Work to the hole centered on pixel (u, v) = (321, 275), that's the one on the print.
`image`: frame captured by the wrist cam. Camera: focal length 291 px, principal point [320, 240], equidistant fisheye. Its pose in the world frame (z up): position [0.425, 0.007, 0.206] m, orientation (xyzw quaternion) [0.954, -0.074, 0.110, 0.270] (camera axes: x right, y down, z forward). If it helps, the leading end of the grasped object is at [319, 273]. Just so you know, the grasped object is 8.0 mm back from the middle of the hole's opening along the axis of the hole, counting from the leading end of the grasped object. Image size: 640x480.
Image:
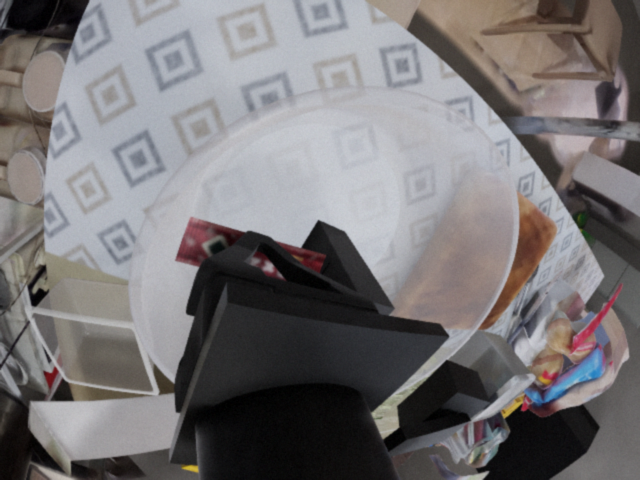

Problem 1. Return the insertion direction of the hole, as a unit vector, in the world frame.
[0.80, -0.59, 0.00]
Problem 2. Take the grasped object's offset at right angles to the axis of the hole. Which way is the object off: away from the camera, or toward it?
toward
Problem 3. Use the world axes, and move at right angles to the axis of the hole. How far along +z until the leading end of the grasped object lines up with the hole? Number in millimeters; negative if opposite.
-9
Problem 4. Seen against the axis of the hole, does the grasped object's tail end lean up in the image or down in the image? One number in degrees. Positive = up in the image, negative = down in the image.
-5
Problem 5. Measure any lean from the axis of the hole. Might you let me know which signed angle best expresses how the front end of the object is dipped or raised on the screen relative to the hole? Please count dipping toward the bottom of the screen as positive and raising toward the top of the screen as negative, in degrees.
-5°
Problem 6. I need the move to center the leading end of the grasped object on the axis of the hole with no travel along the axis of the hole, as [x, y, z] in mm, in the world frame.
[-3.3, -4.4, -9.5]
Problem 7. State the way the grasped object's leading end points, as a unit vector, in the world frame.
[0.84, -0.54, -0.07]
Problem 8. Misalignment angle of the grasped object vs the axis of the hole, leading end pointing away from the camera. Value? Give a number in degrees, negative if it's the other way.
2
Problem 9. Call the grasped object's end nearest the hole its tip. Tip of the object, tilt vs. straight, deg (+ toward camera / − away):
-2°
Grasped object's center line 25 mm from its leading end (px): [284, 265]
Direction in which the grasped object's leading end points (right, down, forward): [0.84, 0.25, 0.49]
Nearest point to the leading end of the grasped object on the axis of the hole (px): [311, 271]
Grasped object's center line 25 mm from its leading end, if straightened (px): [285, 262]
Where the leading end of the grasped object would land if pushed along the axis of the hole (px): [329, 277]
